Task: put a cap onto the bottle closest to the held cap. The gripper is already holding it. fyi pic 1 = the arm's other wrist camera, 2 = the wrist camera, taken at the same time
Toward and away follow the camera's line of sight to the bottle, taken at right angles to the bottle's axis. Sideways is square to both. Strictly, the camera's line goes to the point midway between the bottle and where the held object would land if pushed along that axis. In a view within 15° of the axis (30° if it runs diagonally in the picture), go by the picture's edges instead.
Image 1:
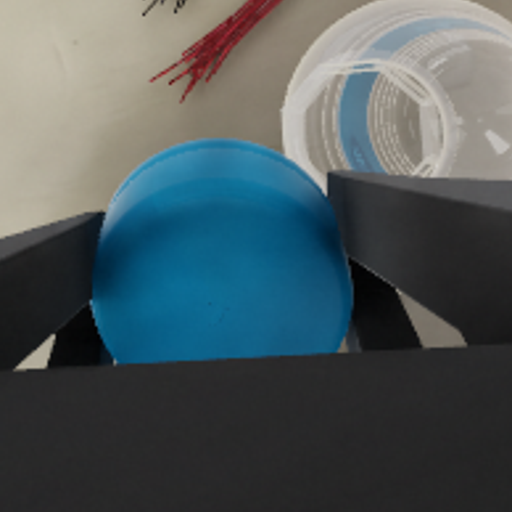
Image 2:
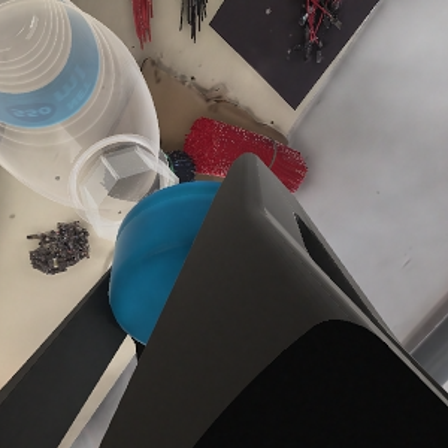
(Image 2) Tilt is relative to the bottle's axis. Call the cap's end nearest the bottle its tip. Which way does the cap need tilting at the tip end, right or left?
Left

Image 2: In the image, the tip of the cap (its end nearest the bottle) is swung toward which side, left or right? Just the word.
right

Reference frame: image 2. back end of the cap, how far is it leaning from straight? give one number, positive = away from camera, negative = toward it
-13°

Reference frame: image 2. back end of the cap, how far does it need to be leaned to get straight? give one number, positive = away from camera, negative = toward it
+13°

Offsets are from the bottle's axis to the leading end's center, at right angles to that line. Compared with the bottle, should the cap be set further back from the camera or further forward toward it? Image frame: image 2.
Further back

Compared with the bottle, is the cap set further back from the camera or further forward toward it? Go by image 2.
Further forward
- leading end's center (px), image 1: (219, 248)
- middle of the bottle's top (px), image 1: (353, 134)
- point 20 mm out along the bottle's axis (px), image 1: (323, 139)
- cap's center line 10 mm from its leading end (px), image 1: (219, 287)
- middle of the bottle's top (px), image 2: (139, 207)
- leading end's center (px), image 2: (202, 249)
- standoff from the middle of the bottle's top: 37.5 mm
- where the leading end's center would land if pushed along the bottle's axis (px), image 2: (126, 155)
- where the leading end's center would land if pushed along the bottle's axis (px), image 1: (297, 215)

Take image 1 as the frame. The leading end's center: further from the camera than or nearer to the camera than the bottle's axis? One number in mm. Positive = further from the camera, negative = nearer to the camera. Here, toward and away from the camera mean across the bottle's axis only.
14.1

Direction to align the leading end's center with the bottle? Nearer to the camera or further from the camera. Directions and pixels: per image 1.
nearer
